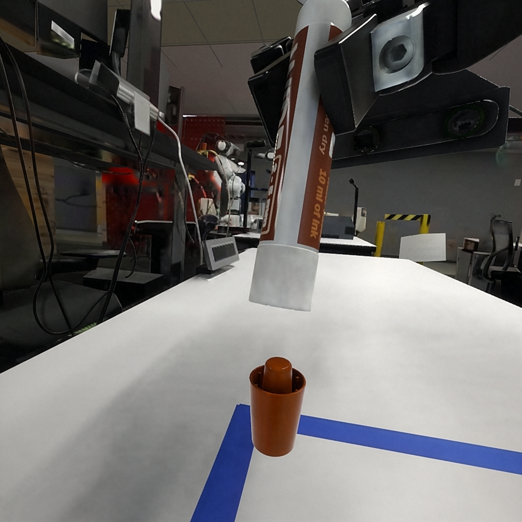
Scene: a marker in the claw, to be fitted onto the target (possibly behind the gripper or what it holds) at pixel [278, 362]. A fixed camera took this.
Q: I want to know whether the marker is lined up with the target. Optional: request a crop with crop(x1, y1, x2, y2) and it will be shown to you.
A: crop(170, 160, 460, 450)
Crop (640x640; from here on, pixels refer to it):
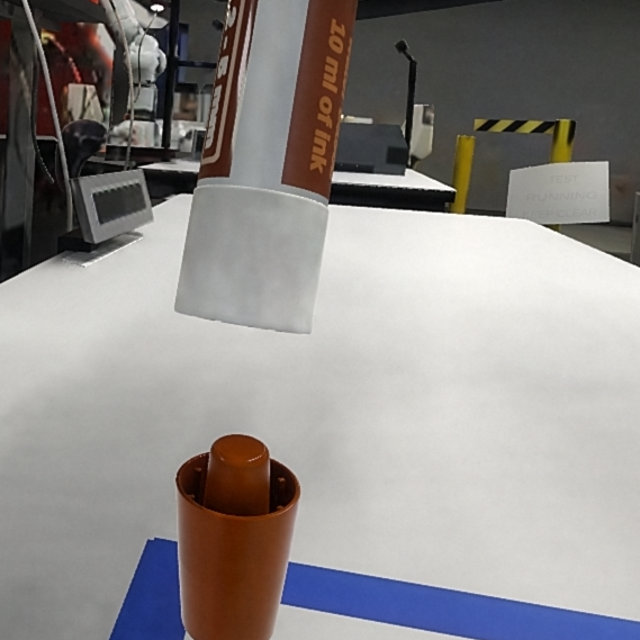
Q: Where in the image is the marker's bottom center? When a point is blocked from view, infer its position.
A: [241, 323]
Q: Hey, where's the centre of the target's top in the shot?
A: [240, 446]
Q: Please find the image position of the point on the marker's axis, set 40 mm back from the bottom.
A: [288, 28]
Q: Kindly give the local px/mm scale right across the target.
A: 6.8
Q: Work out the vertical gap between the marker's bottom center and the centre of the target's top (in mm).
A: 21.9 mm
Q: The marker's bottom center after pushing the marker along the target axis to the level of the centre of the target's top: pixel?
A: [231, 480]
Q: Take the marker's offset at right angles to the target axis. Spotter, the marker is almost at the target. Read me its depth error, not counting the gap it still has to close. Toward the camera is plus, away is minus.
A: +9.5 mm
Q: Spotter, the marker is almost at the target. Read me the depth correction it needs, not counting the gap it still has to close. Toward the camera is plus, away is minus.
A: -9.5 mm
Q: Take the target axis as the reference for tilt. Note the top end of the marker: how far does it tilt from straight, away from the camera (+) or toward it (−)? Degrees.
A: 16°
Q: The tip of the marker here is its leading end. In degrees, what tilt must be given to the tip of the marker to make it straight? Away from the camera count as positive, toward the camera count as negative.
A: +16°
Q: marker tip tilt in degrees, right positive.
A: -5
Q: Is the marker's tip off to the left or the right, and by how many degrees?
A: The left, 5°
